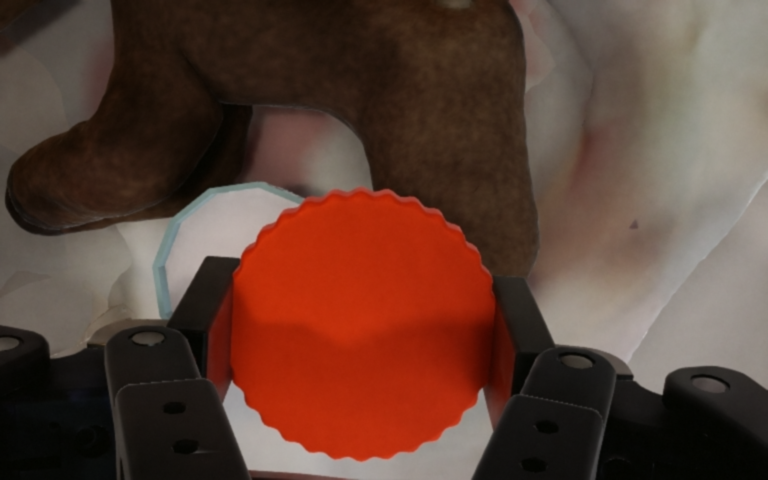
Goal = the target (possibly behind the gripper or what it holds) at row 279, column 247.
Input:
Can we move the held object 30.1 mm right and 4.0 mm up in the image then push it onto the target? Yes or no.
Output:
No. That move goes the wrong way. Tilt the held object's rear end 4.2 degrees left and 7.8 degrees up in the image, pivoting on its leading end. Move the held object 30.1 mm left and 4.0 mm up in the image. Then slide it straight on.
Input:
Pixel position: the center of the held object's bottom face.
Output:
x=361, y=320
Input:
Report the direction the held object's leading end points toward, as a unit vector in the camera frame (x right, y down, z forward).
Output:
[-0.01, -0.19, 0.98]
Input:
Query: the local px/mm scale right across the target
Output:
4.2
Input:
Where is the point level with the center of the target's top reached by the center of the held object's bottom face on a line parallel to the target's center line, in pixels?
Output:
x=375, y=296
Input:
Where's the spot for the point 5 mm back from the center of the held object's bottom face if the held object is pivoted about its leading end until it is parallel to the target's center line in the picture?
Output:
x=359, y=324
